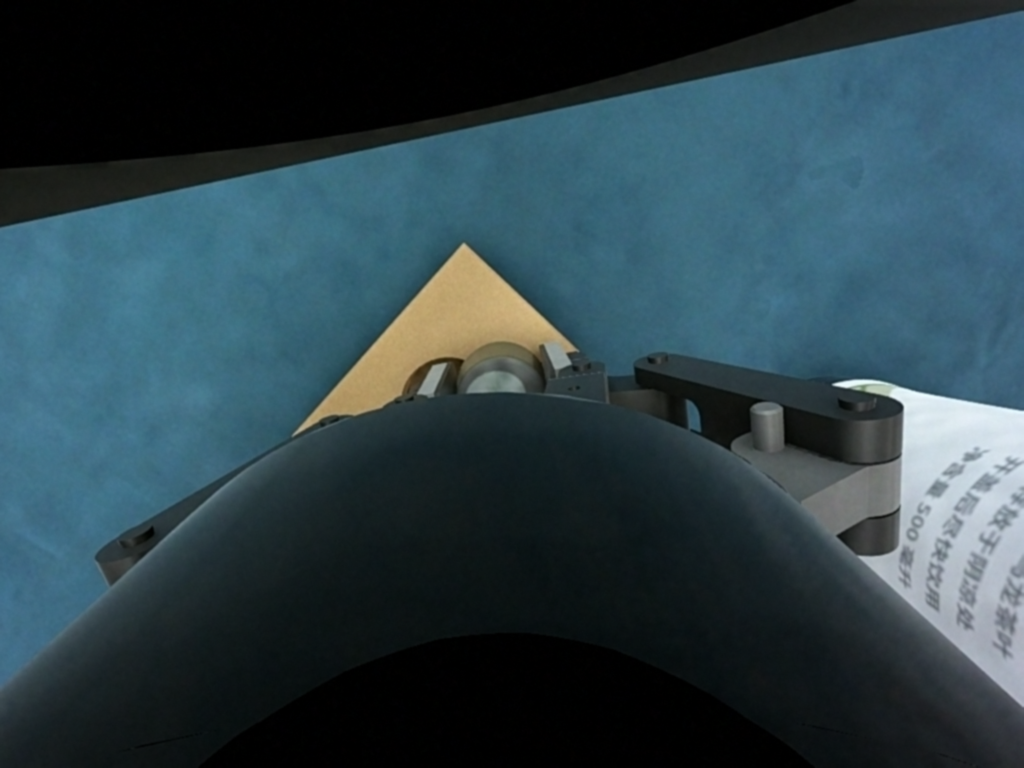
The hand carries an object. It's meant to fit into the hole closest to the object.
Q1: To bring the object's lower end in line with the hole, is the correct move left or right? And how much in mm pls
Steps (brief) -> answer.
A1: Leading end at (502, 384), hole at (449, 405)
Gap along the axis ≈ 5.0 mm
Pushed straight in, it lands at (502, 382)
Its miss has a component of 53.5 px right
Scale that way ≈ 2.81 px/mm
Offset = 53.5 / 2.81 = 19.0 mm
Final answer: 19.0 mm left
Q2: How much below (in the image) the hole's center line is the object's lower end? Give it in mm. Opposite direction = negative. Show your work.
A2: Leading end at (502, 384), hole at (449, 405)
Gap along the axis ≈ 5.0 mm
Pushed straight in, it lands at (502, 382)
Its miss has a component of 23.0 px up in the image
Scale that way ≈ 2.77 px/mm
Offset = 23.0 / 2.77 = 8.3 mm
Final answer: -8.3
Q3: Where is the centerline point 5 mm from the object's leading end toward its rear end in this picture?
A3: (502, 389)
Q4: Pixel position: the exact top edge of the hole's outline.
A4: (448, 357)
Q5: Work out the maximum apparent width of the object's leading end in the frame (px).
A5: 89
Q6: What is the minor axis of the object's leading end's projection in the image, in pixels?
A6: 85
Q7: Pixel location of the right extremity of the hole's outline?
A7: (497, 405)
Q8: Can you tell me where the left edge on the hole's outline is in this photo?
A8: (400, 405)
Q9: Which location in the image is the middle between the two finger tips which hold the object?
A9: (501, 386)
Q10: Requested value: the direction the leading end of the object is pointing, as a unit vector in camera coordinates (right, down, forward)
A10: [-0.03, -0.30, 0.95]
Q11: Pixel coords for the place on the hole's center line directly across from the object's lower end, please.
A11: (447, 408)
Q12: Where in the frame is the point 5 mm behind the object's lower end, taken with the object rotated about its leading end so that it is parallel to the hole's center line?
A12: (501, 386)
